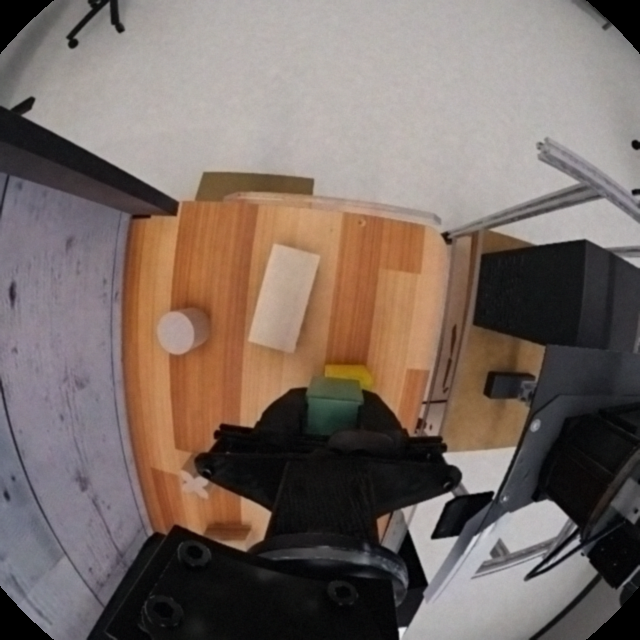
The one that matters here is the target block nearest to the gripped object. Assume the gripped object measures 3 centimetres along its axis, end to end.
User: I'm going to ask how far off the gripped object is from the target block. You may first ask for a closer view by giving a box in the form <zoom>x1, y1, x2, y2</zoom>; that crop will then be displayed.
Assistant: <zoom>240, 290, 400, 450</zoom>
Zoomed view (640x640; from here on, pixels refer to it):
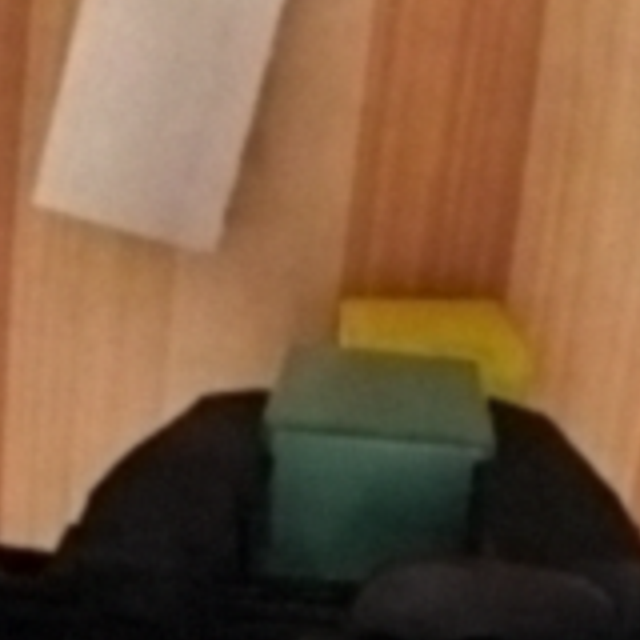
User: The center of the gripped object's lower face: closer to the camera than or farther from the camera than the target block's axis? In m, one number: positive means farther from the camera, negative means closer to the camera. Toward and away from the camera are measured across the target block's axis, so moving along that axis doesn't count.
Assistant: -0.0068
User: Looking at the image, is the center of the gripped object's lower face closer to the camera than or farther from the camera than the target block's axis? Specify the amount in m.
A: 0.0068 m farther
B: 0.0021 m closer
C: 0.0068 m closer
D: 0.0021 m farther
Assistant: C
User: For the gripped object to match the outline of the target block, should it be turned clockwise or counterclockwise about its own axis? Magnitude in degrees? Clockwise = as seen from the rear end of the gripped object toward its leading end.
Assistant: counterclockwise, 4°
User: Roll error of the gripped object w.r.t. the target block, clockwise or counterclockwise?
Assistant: clockwise
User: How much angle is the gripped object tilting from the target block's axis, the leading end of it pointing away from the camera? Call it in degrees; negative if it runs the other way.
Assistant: 0
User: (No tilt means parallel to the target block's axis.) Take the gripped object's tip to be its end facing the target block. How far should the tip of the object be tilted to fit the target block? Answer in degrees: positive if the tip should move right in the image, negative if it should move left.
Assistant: -5°
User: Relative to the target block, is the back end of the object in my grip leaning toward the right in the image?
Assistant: No
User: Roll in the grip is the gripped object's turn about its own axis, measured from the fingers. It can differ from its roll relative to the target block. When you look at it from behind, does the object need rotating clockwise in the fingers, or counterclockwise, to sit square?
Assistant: counterclockwise
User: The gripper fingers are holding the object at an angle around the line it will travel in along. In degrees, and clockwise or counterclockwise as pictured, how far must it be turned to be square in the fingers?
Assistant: 3 degrees, counterclockwise
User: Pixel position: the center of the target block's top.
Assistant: x=435, y=438
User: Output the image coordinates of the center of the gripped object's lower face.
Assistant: x=373, y=437
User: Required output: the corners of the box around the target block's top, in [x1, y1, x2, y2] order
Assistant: [340, 351, 533, 518]
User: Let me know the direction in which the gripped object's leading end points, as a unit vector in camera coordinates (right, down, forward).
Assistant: [0.07, -0.14, 0.99]
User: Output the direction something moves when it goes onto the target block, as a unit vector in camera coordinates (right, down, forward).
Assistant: [-0.01, -0.12, 0.99]
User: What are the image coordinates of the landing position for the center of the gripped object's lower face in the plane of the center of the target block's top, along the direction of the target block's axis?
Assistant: x=369, y=411
